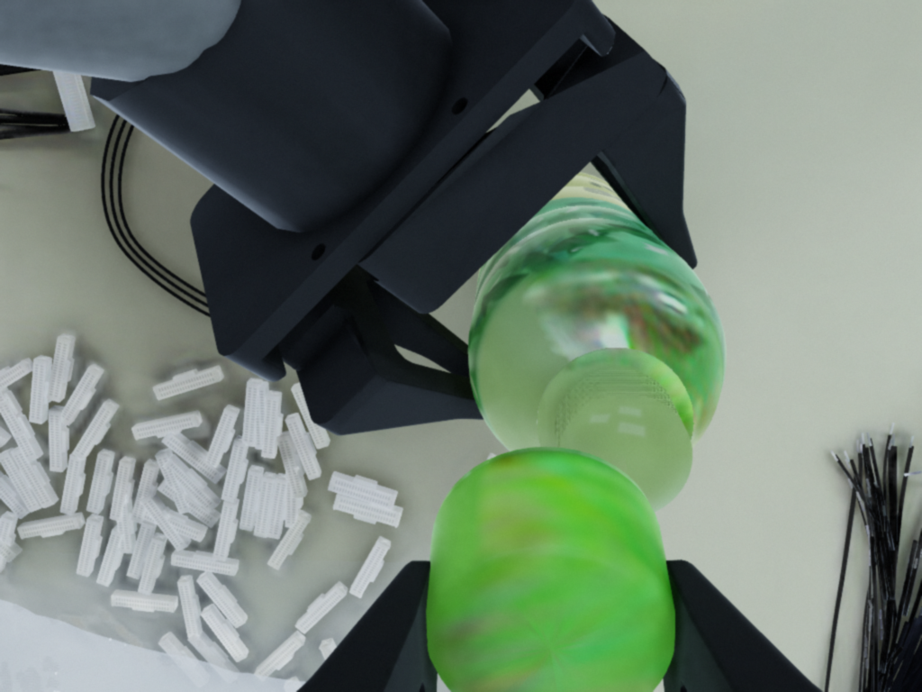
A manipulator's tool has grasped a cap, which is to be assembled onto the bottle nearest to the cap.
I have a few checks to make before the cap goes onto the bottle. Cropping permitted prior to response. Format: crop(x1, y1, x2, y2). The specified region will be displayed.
crop(170, 132, 730, 692)
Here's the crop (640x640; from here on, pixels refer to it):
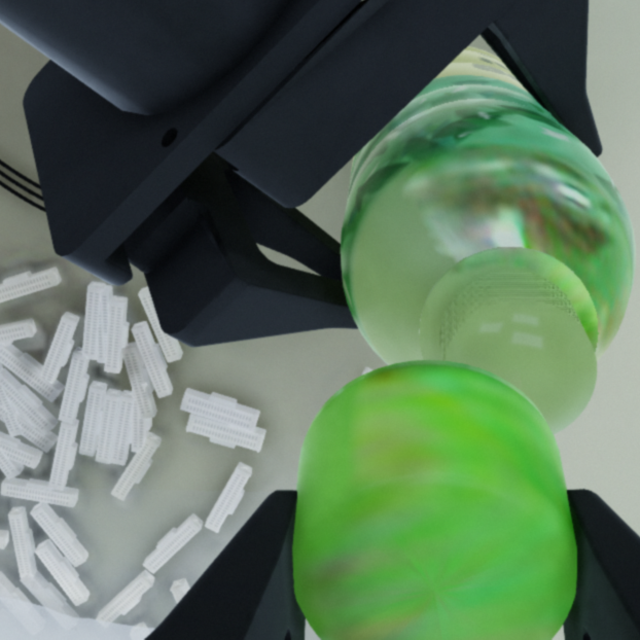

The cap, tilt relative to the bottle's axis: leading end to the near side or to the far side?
near side

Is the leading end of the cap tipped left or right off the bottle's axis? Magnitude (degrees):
2.0° right

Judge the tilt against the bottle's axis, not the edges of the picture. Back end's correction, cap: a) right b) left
a

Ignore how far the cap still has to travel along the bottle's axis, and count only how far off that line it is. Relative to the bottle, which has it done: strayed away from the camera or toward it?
toward

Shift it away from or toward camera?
Away

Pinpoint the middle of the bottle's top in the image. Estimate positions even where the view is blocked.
(520, 373)

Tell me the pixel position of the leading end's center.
(428, 465)

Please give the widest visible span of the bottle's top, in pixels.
154

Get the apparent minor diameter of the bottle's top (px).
139

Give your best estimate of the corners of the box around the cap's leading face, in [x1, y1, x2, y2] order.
[300, 358, 558, 560]

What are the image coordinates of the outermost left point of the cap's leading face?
(303, 481)

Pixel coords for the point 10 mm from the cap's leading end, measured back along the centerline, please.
(431, 525)

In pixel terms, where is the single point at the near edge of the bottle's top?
(508, 301)

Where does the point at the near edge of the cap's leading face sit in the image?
(404, 359)

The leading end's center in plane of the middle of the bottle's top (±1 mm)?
no

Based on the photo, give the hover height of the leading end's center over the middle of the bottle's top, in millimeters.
44.4

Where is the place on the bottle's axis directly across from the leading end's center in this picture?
(563, 522)

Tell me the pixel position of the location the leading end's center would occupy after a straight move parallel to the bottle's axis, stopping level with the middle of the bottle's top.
(420, 330)
